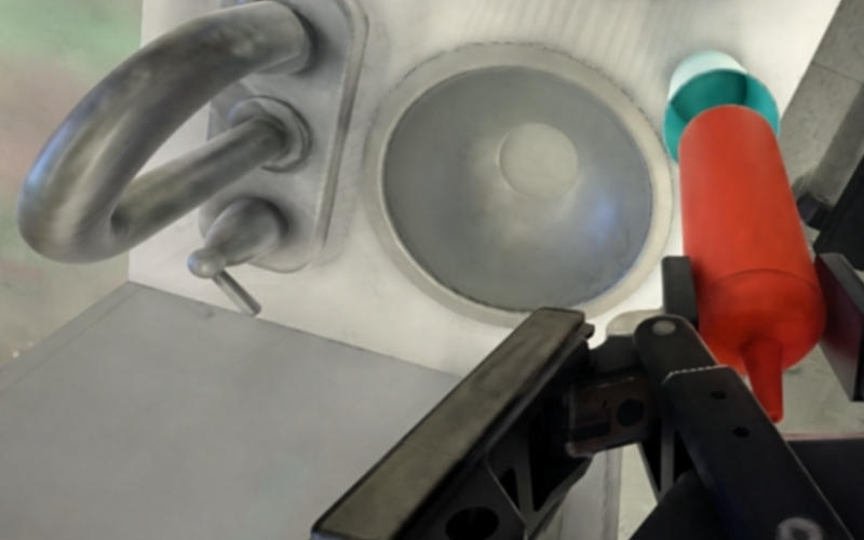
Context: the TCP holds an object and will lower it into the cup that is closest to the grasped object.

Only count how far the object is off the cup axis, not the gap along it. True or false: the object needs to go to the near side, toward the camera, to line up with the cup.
False
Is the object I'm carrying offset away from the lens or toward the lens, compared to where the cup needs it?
It's offset toward the lens.
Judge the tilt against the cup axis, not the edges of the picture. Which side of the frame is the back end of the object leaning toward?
Left
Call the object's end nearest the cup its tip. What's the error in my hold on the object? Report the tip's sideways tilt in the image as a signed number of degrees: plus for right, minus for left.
4.7°
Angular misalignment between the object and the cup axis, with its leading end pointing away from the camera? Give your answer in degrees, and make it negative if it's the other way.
-11.7
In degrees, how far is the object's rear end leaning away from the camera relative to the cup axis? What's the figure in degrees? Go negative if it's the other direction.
11.7
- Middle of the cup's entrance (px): (721, 128)
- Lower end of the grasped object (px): (726, 147)
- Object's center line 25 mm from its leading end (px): (733, 188)
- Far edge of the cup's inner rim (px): (738, 178)
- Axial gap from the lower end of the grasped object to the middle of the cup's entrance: 42.2 mm
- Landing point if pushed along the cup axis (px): (715, 114)
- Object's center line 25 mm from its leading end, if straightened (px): (735, 172)
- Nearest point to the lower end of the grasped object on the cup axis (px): (733, 163)
